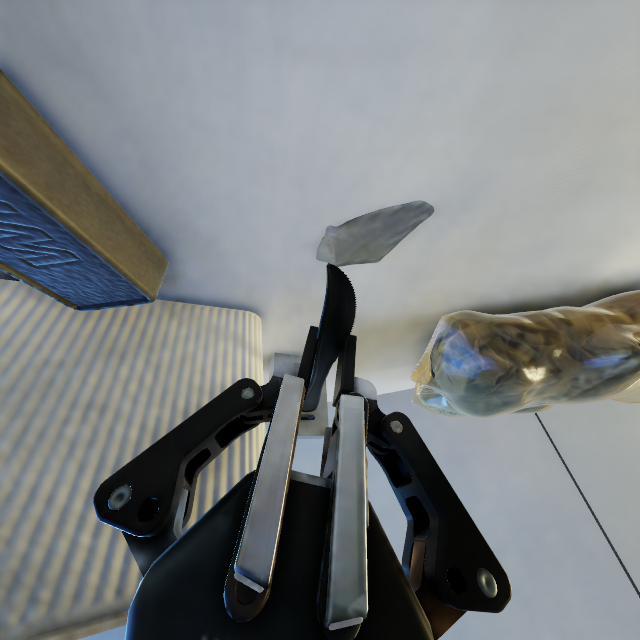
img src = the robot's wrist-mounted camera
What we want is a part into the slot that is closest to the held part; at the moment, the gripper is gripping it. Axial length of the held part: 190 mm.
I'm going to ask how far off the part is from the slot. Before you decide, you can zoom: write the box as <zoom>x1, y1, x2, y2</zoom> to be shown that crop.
<zoom>250, 360, 350, 460</zoom>
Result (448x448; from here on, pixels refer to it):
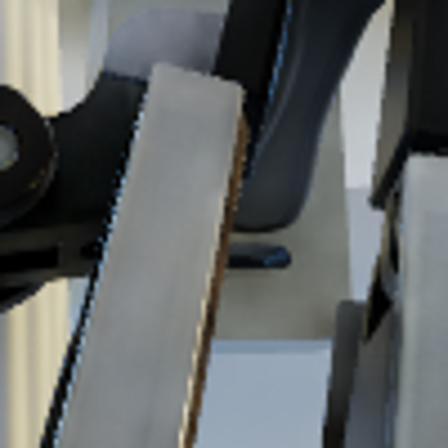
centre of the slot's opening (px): [249, 255]
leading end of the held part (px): [254, 228]
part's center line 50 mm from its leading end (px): [276, 151]
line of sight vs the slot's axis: 22°
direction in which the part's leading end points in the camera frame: [-0.13, 0.62, 0.77]

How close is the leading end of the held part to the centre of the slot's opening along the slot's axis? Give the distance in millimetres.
Hard to tell at this size: roughly 0 to 15 mm. A closer look would settle it.
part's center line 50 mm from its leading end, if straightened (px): [338, 175]
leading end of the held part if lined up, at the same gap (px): [264, 247]

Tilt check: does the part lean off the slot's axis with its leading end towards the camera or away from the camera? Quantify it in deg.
away, 10°

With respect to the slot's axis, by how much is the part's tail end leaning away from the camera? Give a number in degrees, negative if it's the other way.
-10

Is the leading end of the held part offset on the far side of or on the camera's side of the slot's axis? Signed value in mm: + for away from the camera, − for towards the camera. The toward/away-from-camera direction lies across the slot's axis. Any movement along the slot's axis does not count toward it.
-0.3

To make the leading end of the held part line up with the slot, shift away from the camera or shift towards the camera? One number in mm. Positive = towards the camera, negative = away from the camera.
-0.3

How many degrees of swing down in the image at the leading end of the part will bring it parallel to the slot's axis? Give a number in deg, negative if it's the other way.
-11

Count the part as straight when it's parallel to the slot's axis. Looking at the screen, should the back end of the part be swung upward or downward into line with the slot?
downward
